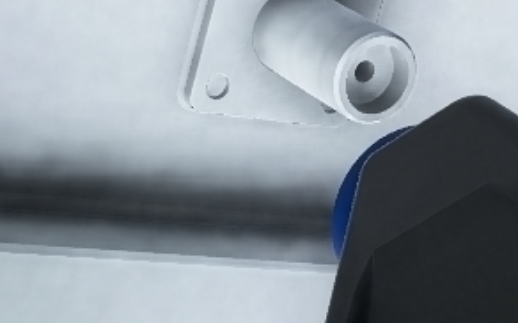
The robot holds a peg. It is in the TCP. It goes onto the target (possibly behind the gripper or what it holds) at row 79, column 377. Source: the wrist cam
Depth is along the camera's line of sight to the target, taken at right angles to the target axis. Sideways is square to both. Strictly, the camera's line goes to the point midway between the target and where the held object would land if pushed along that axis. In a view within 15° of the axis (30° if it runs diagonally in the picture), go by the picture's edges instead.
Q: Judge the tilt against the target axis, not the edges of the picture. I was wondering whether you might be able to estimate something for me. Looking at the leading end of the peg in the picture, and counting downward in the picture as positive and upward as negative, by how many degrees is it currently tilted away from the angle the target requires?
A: +2°
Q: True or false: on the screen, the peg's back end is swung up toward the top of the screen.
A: True
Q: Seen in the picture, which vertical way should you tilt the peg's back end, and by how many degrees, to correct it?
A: Down, 2°
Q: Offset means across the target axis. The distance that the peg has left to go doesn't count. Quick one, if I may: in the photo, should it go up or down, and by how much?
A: Up, 8 mm
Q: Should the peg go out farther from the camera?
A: Yes
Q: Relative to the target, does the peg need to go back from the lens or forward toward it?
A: Back from the lens, 4 mm.
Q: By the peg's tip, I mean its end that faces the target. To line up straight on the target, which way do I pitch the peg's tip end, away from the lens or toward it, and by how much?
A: Toward the lens, 6°
